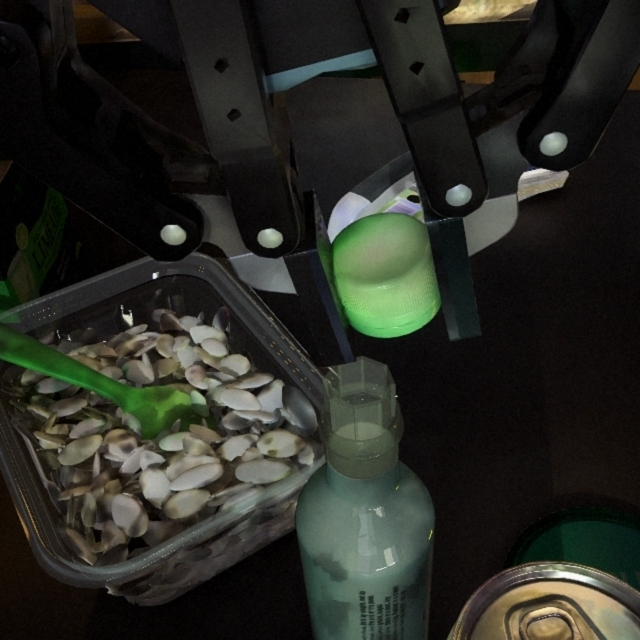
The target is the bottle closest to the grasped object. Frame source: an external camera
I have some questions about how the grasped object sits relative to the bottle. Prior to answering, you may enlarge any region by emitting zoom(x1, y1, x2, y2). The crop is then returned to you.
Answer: zoom(190, 190, 570, 570)
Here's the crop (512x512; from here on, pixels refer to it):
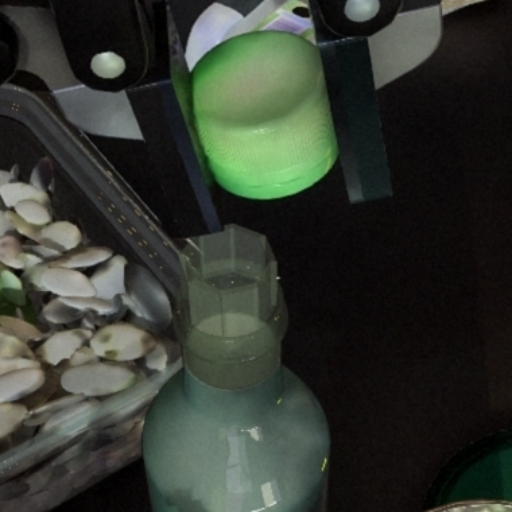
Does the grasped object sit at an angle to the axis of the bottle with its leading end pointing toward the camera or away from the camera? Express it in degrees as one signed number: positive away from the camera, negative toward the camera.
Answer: +7
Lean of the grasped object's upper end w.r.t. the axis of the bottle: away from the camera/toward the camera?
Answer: Toward
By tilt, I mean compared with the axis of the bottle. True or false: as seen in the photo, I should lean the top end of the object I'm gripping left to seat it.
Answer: False
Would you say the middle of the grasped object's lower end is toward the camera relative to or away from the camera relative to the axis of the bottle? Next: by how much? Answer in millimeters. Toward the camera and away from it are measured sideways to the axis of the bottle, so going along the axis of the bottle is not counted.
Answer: Toward, 6.1 mm
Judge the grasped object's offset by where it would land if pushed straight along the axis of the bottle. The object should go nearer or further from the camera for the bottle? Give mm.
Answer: Further, 6.1 mm.
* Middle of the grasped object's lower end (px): (272, 146)
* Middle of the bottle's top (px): (227, 258)
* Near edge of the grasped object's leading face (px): (276, 199)
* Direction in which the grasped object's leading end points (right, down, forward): [0.25, 0.64, 0.73]
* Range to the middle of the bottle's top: 21.6 cm
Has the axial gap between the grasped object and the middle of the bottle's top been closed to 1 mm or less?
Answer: No
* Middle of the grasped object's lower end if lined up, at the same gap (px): (221, 126)
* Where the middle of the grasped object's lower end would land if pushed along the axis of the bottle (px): (273, 279)
